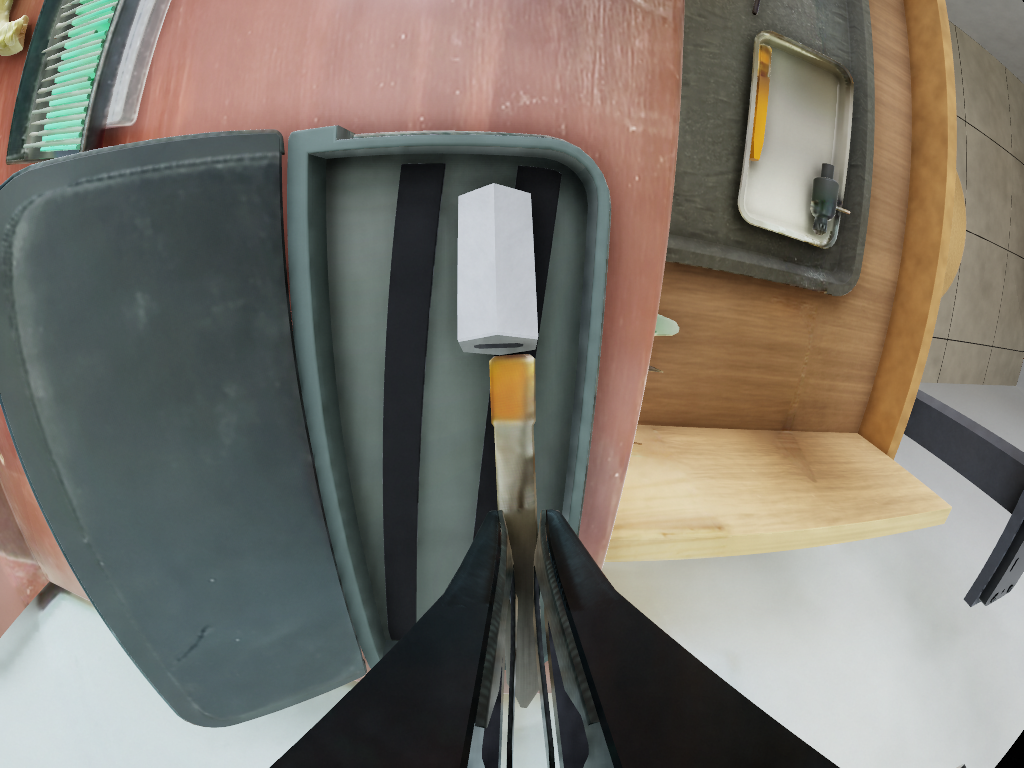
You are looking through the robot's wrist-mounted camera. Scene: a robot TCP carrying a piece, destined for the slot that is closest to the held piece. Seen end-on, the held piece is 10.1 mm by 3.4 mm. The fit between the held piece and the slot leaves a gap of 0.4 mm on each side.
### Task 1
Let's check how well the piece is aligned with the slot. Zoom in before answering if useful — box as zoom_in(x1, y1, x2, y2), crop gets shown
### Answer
zoom_in(400, 320, 600, 520)
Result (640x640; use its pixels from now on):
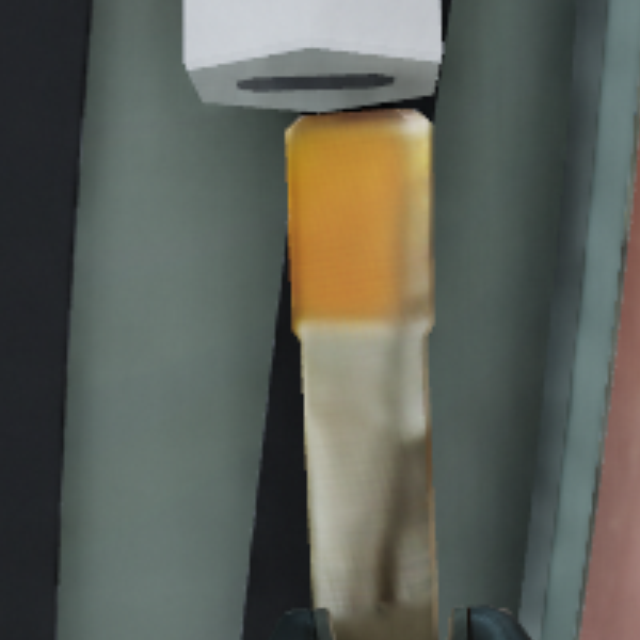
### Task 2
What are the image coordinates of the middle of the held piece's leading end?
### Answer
(358, 114)
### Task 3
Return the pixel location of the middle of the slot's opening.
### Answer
(315, 83)
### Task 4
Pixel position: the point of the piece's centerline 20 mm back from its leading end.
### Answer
(369, 405)
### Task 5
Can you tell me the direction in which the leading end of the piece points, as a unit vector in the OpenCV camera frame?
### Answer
[-0.04, -1.00, 0.05]
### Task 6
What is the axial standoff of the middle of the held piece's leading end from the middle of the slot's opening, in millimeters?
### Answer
2.2
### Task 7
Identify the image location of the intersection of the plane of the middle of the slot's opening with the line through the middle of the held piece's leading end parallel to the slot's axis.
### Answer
(357, 83)
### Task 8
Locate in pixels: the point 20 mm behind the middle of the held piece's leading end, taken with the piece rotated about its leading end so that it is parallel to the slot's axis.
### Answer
(367, 407)
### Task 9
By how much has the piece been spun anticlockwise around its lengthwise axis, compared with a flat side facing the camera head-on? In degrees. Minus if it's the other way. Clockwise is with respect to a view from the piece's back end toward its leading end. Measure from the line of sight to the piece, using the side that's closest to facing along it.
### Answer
15
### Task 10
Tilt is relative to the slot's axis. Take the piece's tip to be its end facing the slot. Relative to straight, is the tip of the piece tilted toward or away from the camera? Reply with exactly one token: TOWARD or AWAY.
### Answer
TOWARD
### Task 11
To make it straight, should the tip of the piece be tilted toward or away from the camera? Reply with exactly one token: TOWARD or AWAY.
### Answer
AWAY
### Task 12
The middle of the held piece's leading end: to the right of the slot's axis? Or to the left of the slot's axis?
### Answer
Right
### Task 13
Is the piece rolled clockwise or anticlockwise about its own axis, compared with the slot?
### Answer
Anticlockwise
